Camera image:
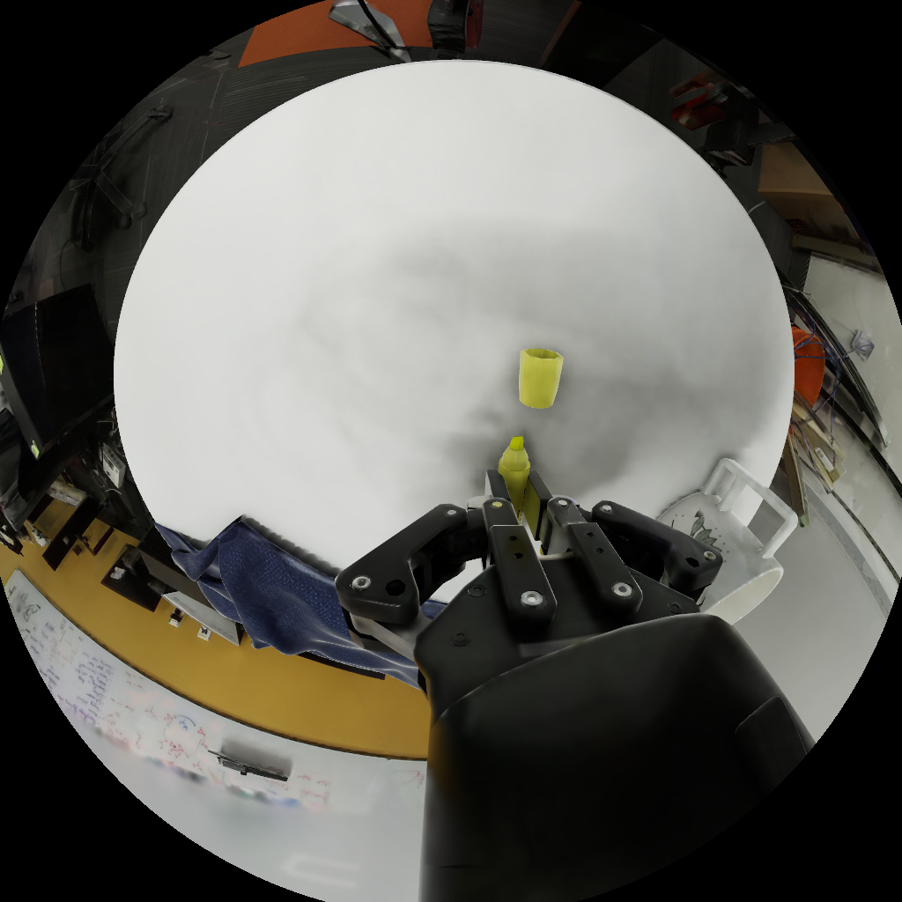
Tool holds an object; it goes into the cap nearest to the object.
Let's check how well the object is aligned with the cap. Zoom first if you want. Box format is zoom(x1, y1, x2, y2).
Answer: zoom(460, 350, 600, 490)
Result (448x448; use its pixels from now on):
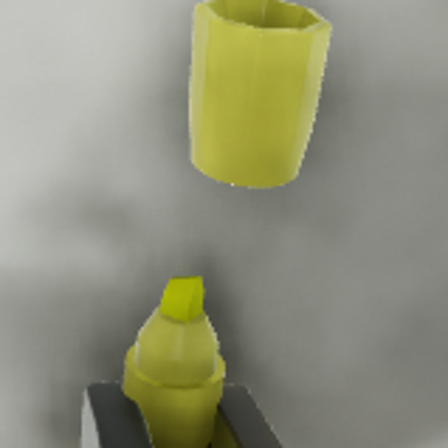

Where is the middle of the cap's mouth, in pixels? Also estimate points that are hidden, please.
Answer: (244, 164)

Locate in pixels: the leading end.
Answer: (188, 273)

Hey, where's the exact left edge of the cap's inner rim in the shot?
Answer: (195, 157)

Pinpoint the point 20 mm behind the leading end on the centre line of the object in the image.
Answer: (175, 384)

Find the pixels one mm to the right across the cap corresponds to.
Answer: 6.7

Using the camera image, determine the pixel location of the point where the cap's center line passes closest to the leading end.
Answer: (230, 259)

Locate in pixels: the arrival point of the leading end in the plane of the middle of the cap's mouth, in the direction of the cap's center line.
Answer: (200, 175)

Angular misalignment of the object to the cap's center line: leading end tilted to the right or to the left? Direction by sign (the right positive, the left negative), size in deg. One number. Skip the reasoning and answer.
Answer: -1

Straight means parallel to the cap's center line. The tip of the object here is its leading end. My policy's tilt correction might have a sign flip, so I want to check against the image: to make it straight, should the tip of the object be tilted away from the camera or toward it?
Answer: The tip should be tilted toward the camera.

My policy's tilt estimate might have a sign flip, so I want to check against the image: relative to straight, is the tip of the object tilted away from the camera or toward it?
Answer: The tip is tilted away from the camera.

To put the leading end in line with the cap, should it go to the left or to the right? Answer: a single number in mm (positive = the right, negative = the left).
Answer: +6.1

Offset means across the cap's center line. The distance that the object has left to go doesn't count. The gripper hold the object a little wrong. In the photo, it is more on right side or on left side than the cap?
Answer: Left side

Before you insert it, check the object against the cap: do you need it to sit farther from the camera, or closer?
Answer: Farther

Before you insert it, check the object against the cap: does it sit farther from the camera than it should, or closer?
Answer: Closer
